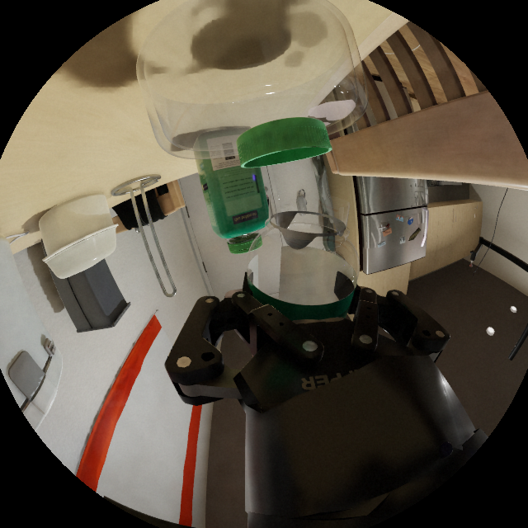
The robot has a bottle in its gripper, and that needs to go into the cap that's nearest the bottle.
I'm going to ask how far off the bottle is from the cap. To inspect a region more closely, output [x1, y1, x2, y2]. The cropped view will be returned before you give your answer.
[180, 60, 490, 370]
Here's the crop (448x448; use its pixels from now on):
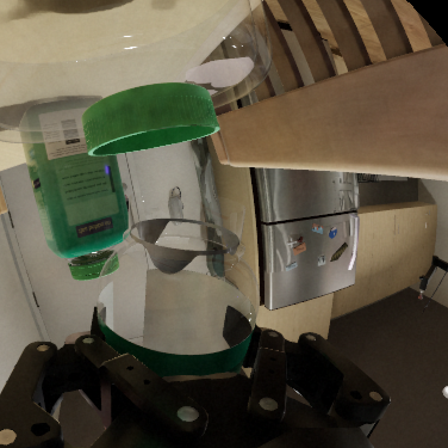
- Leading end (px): (187, 199)
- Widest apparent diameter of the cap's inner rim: 126 px
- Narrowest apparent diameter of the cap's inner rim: 17 px
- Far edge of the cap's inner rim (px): (156, 146)
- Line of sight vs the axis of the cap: 82 degrees
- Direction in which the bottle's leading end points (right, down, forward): [0.00, -0.87, -0.49]
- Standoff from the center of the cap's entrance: 28.8 mm
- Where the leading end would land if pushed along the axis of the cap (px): (175, 134)
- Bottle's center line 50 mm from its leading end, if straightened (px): (201, 304)

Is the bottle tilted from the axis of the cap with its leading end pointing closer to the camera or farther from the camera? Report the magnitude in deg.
Closer, 5 degrees

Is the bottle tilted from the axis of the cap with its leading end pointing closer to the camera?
Yes

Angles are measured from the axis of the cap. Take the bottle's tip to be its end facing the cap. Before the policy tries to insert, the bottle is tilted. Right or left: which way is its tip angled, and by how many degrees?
Right, 13 degrees

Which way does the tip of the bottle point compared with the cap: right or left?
Right

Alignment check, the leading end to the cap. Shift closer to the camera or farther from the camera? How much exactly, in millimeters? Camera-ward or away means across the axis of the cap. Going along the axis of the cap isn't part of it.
Unclear from this view: somewhere between 2.0 mm closer and 14.0 mm farther. I'd look again from closer, or from another side.
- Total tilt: 14 degrees
